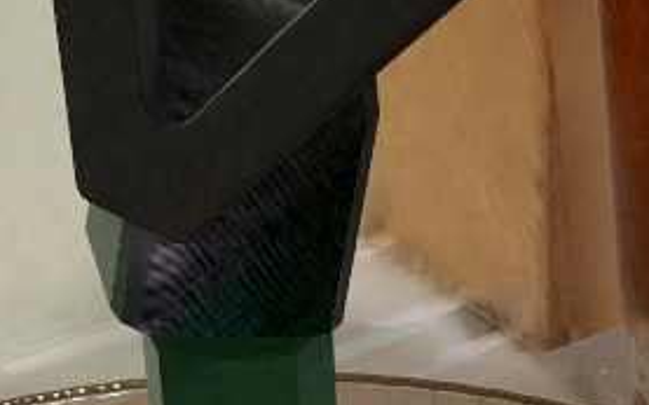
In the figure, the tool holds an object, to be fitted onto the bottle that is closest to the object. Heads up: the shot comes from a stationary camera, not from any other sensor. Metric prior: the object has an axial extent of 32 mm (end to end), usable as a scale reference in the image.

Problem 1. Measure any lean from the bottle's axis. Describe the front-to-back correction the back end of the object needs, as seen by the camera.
Leaning away from the camera
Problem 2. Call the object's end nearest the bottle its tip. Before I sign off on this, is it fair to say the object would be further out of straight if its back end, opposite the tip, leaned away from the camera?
No
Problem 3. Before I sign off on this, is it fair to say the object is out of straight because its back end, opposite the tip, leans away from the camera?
No
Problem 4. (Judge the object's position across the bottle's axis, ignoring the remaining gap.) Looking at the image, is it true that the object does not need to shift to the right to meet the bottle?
No
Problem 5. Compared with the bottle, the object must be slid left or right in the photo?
Right
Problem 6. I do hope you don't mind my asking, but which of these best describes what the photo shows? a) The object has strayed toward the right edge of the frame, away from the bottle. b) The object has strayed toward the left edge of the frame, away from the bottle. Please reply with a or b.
b
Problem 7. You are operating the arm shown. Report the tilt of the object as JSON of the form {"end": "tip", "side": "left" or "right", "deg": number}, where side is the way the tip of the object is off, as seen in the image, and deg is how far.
{"end": "tip", "side": "left", "deg": 12}
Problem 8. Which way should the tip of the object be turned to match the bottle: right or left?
Right
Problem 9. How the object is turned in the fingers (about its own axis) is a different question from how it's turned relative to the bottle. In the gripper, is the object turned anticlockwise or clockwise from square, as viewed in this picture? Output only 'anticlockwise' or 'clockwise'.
anticlockwise
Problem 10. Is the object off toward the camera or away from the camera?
away from the camera
